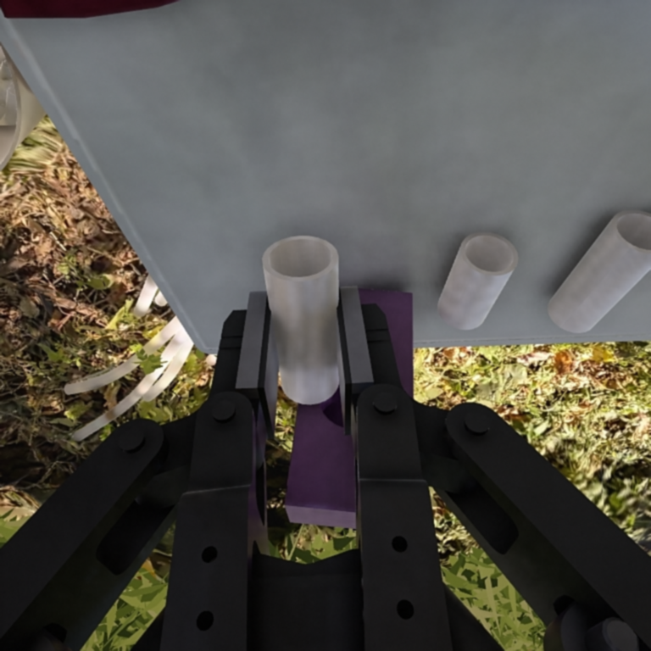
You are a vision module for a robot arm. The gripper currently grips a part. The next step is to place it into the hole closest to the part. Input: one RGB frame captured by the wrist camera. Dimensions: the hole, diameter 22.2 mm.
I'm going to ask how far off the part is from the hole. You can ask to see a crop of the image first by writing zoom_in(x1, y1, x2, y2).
zoom_in(140, 190, 440, 490)
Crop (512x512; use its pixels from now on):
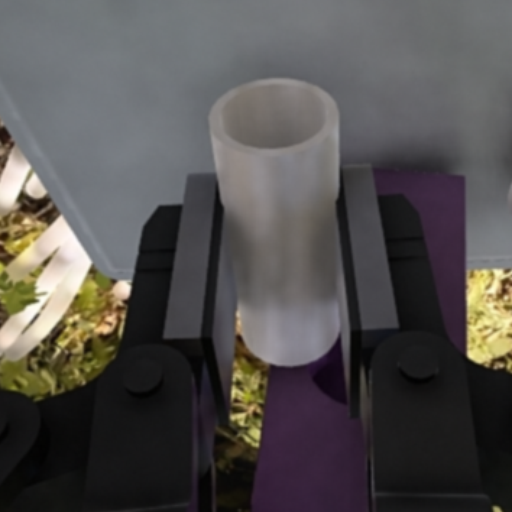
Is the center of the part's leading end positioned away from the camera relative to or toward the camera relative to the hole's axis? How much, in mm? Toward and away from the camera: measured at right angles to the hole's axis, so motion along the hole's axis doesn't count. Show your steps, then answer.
Leading end at (290, 325), hole at (361, 352)
Gap along the axis ≈ 5.3 mm
Pushed straight in, it lands at (290, 336)
Its miss has a component of 11.2 px away from the camera
Scale that way ≈ 4.67 px/mm
Offset = 11.2 / 4.67 = 2.4 mm
Final answer: 2.4 mm away
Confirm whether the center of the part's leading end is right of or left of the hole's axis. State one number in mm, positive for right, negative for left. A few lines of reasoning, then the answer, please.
Leading end at (290, 325), hole at (361, 352)
Gap along the axis ≈ 5.3 mm
Pushed straight in, it lands at (290, 336)
Its miss has a component of 71.1 px left
Scale that way ≈ 5.03 px/mm
Offset = 71.1 / 5.03 = 14.1 mm
Final answer: -14.1
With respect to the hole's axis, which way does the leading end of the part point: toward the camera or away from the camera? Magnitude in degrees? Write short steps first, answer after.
If it were straight, the part would be seen about 25° from end-on
It's seen about 38° from end-on
Its rear end leans 38 - 25 = 13° away from the camera, so its leading end points toward the camera
Final answer: 13° toward
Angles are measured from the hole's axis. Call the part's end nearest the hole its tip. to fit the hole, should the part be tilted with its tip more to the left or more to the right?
left
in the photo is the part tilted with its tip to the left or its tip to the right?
right
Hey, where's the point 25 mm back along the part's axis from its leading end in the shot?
(283, 234)
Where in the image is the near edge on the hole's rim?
(358, 407)
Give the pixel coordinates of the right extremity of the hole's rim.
(417, 356)
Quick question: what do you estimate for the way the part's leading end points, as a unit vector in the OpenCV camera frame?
[0.03, 0.71, 0.71]
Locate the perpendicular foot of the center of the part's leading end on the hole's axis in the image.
(362, 342)
